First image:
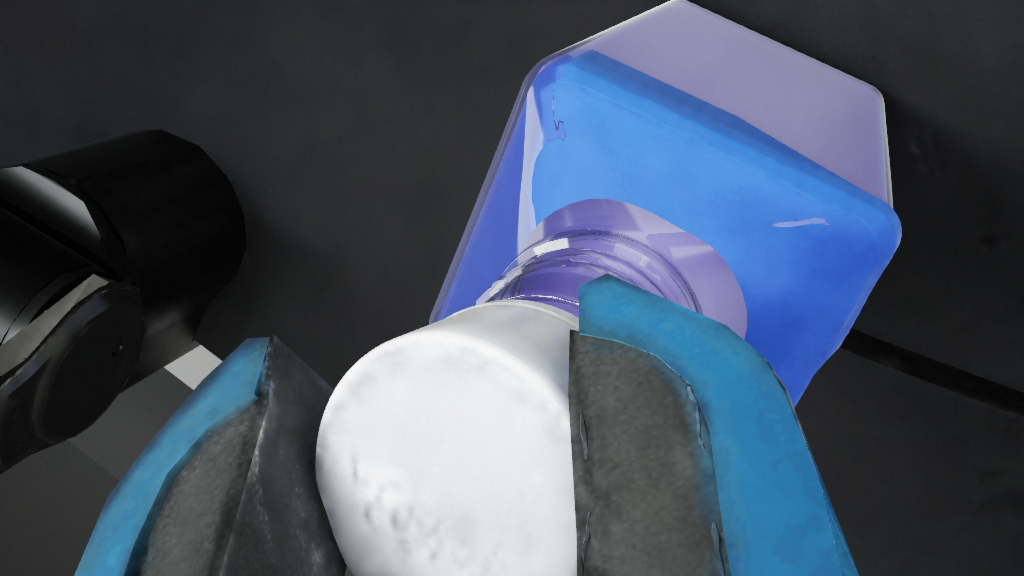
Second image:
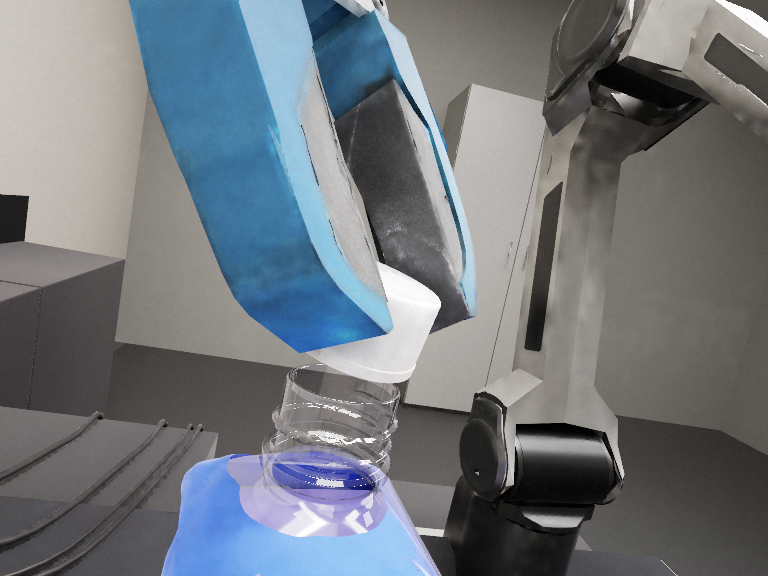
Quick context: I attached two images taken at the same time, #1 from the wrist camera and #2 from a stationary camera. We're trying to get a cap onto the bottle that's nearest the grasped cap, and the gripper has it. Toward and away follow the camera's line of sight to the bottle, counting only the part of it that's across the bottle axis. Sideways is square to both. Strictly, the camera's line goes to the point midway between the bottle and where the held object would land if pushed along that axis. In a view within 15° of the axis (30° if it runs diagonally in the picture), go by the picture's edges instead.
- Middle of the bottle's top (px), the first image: [548, 393]
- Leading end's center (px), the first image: [520, 439]
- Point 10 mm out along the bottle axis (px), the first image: [527, 424]
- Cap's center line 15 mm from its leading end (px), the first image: [473, 470]
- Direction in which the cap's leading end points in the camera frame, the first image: [0.41, -0.12, 0.90]
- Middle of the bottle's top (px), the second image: [344, 380]
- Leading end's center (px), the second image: [349, 345]
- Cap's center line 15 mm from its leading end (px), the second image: [368, 300]
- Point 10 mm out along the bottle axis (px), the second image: [351, 347]
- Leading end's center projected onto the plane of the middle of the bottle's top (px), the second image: [342, 377]
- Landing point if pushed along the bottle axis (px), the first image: [541, 408]
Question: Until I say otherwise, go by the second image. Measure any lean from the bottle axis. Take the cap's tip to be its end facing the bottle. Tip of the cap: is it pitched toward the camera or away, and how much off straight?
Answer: Away, 6°
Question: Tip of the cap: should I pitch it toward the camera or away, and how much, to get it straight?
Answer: Toward, 6°
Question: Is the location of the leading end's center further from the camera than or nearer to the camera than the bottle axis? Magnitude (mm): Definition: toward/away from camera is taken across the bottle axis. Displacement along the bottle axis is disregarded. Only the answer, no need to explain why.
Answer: 2.7 mm further
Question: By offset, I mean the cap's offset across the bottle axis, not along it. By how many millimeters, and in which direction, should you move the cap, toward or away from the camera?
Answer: 2.7 mm toward the camera
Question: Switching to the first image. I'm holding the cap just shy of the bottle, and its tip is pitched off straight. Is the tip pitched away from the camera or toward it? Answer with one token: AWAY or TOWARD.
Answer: AWAY
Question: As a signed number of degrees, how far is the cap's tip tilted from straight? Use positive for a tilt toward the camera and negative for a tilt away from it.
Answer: -8°
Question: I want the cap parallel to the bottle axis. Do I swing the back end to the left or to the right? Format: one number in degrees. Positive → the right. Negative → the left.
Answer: 11
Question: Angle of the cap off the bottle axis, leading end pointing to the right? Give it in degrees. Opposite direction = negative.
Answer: 11
